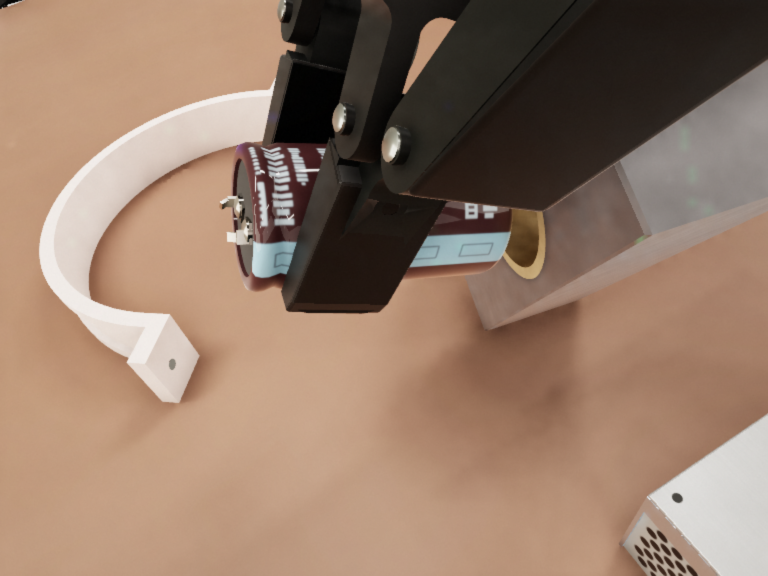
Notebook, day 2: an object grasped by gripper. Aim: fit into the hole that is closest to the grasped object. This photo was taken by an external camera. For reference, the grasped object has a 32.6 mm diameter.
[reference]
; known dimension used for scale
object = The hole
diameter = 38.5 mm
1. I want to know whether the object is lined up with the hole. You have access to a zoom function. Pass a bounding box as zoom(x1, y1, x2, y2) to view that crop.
zoom(180, 0, 630, 450)
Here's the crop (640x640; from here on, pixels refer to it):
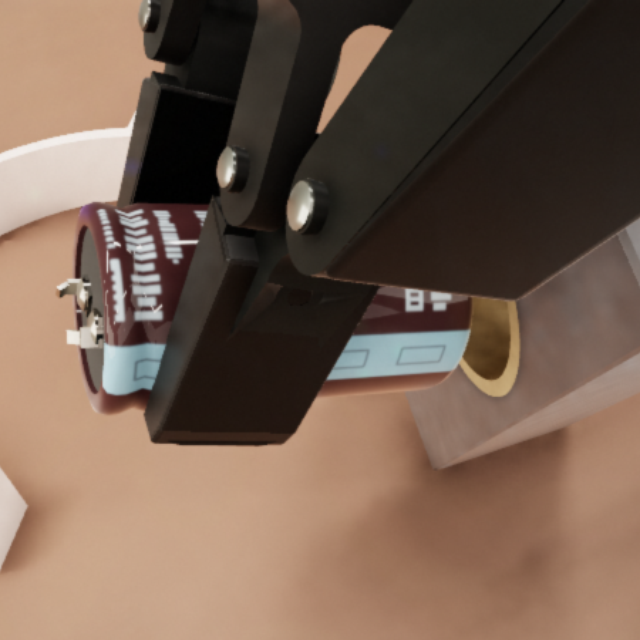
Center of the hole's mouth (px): [461, 282]
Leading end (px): [423, 301]
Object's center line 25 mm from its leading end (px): [299, 304]
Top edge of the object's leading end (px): [415, 213]
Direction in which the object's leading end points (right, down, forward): [0.92, -0.08, 0.39]
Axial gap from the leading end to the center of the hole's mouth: 8.4 mm
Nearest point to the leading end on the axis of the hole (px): [419, 295]
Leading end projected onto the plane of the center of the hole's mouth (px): [466, 287]

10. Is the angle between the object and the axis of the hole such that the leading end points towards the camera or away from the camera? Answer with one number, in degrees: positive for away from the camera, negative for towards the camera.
18

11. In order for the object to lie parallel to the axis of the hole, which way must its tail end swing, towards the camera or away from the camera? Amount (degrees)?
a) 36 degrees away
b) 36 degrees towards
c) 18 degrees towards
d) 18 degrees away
d

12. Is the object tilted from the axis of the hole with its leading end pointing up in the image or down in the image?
Down

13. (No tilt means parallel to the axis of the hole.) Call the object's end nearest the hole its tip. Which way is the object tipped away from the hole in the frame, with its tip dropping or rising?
dropping

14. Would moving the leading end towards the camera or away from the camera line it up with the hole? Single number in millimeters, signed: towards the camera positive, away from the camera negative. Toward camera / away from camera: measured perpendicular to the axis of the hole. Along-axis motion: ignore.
-1.4

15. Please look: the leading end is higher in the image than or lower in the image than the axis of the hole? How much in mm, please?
1.2 mm lower

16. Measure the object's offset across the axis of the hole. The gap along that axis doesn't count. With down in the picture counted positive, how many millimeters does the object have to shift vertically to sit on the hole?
-1.2 mm
